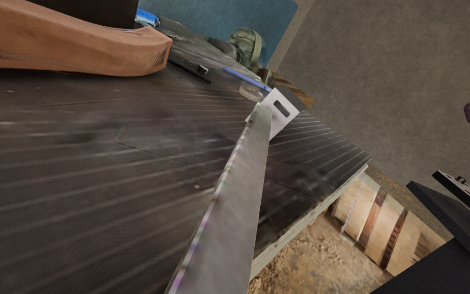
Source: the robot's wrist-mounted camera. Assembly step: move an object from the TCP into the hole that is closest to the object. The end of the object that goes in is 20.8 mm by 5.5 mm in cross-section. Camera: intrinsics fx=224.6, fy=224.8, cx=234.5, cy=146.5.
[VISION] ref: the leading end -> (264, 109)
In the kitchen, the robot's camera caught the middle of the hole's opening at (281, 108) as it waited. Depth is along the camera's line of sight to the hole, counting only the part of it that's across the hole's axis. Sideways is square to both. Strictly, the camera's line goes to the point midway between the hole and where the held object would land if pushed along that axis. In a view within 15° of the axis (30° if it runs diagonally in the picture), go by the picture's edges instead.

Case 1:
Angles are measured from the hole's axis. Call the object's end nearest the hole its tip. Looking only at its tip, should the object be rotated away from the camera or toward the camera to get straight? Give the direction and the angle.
Toward the camera, 10°
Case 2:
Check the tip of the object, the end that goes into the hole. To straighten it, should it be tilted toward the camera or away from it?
Toward the camera
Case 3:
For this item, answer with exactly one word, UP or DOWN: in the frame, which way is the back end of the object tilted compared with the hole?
DOWN
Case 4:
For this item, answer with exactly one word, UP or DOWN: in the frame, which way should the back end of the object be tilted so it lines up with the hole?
UP
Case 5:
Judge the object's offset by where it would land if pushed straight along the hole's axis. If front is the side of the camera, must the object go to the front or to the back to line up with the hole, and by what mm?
To the front, 12.9 mm.
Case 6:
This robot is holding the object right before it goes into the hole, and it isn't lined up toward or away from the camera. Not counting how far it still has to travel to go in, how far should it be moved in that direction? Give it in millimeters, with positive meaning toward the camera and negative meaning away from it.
+12.9 mm
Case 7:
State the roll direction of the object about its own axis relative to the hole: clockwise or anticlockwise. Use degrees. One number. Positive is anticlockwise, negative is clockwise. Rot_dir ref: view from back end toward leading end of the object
-1
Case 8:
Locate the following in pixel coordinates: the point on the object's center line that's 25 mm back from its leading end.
(262, 115)
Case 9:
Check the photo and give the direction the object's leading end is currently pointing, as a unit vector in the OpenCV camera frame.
[0.18, -0.39, 0.90]
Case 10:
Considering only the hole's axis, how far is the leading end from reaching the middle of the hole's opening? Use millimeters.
Hard to tell from this far: roughly 0 to 21 mm. A closer look would help.
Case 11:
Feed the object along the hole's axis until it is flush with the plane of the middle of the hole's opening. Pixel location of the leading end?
(268, 107)
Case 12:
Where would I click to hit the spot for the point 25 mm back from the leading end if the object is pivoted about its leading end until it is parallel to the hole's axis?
(256, 112)
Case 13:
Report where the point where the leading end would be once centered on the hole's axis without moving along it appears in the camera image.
(278, 110)
